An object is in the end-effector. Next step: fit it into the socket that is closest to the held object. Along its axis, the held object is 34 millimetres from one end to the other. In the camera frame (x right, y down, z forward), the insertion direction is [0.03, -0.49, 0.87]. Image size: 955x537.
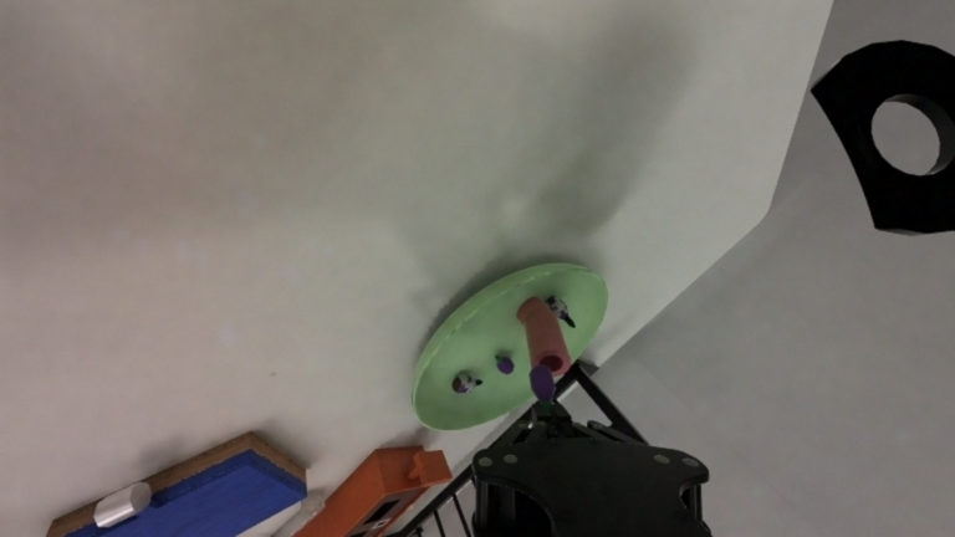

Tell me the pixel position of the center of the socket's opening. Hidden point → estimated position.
[551, 364]

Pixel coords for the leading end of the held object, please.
[539, 369]

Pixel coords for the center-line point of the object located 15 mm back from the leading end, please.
[543, 390]

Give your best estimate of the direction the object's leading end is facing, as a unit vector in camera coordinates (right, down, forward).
[-0.01, -0.60, 0.80]

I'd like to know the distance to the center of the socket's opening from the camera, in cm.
22.7 cm

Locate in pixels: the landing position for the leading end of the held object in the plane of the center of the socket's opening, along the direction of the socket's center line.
[536, 356]

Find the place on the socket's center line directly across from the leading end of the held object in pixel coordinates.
[554, 376]

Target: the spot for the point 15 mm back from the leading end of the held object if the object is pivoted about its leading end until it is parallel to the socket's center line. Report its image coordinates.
[543, 388]

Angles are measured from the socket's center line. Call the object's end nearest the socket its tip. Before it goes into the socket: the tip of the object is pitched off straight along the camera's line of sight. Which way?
Toward the lens

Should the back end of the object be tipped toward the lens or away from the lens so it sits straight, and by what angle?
Toward the lens, 7°

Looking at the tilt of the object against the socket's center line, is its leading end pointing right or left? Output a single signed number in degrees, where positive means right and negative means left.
0

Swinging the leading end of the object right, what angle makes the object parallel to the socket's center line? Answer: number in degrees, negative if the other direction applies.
0

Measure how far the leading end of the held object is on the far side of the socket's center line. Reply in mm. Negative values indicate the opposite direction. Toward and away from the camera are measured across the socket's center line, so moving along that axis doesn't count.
-9

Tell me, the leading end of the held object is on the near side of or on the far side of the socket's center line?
Near side

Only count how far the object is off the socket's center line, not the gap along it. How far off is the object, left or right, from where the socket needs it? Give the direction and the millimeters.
9 mm left

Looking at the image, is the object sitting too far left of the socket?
Yes
